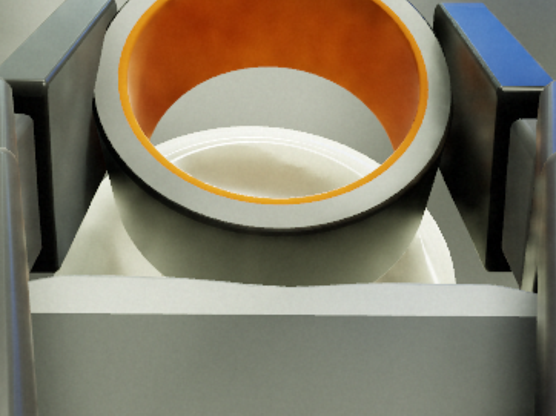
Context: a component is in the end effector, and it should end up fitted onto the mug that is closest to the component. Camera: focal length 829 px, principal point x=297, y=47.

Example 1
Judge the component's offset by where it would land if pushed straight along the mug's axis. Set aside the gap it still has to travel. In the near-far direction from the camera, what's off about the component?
It's too far from the camera.

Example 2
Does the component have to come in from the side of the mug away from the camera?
Yes

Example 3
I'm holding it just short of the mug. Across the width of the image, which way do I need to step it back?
To the left.

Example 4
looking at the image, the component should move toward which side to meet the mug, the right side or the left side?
the left side

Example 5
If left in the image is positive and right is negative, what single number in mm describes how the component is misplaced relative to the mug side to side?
-0.7 mm

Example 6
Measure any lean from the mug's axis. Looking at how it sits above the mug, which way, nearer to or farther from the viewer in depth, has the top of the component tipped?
Toward the viewer

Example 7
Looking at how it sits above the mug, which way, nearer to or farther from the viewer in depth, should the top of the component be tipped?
Away from the viewer
